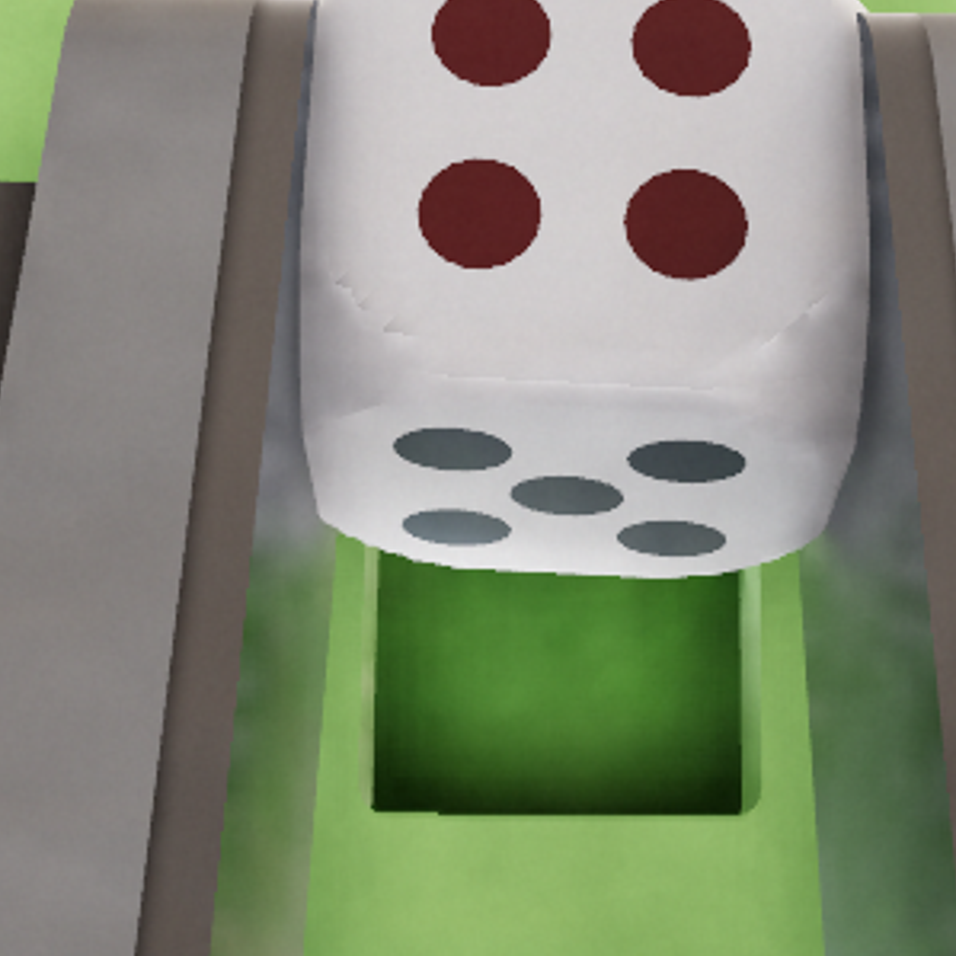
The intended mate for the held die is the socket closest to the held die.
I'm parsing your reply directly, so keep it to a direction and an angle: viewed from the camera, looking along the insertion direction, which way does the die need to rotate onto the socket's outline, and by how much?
counterclockwise 2.4°
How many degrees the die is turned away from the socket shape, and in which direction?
2.4° clockwise
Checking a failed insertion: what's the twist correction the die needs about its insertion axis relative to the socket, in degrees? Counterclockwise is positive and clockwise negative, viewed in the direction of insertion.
2.4°
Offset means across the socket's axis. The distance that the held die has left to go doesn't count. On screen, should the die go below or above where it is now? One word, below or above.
below
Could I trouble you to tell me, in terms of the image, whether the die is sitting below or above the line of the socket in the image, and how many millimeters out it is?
Above, 5 mm
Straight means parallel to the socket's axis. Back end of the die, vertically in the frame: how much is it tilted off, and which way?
7.8°, up
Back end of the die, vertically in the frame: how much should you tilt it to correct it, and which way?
7.8°, down
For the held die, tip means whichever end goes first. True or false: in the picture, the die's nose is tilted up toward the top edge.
False
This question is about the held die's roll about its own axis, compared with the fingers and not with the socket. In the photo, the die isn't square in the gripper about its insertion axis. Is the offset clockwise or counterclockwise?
Clockwise
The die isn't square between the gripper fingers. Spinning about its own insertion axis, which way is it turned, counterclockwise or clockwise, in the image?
clockwise
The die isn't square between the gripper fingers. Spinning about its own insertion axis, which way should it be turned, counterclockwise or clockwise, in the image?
counterclockwise
